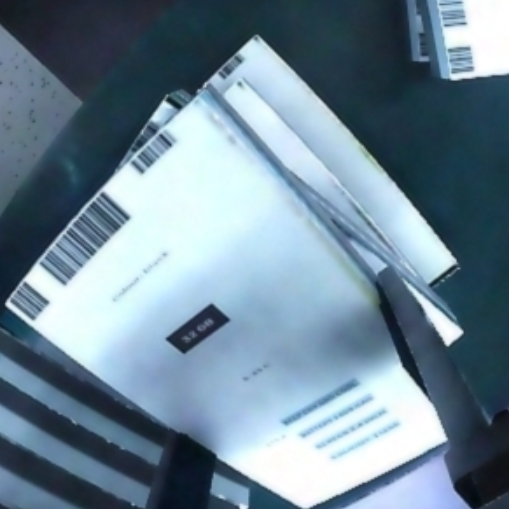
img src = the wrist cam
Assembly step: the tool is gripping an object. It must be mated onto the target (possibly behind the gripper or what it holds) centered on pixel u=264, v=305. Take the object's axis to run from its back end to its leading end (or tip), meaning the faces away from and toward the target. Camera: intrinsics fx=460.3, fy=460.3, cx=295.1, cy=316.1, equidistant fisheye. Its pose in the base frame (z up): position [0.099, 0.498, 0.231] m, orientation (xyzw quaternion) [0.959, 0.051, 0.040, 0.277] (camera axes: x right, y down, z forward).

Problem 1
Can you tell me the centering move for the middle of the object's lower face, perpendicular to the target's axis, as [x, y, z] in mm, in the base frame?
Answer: [-0.9, -0.2, 0.0]
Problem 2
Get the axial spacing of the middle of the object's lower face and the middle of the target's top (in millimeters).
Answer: 18.1
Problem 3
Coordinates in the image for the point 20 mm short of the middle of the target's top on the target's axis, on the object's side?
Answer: (264,334)
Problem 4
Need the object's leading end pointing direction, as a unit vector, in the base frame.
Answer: [-0.02, 0.07, -1.00]
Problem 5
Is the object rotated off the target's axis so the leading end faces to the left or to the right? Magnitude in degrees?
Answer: 1° left
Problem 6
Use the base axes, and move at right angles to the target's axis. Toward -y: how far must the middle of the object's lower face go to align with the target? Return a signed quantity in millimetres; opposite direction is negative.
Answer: 0.2
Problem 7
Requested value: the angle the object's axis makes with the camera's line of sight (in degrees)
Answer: 38
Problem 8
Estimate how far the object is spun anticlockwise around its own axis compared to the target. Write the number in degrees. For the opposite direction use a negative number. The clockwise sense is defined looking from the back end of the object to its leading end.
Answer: -11
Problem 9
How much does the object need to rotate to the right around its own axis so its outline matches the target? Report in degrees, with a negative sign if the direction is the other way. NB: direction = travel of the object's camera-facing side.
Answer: -11
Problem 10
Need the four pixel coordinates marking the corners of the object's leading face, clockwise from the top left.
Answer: (209,82), (459,382), (301,467), (32,264)
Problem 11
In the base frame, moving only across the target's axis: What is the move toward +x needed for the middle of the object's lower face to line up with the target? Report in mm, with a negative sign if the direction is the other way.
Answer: -0.9
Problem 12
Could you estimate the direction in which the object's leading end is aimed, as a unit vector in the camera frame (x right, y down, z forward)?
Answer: [-0.06, -0.59, 0.80]
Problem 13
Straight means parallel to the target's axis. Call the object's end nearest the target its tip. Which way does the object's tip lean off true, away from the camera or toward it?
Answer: Toward
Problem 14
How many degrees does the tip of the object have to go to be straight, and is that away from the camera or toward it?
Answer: 4°, away from the camera
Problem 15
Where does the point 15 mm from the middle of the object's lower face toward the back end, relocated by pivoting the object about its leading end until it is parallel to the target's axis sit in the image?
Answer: (266,356)
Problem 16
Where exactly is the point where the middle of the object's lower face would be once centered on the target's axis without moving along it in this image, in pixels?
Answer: (264,331)
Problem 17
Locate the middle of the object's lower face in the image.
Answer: (266,330)
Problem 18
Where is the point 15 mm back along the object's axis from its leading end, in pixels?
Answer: (267,358)
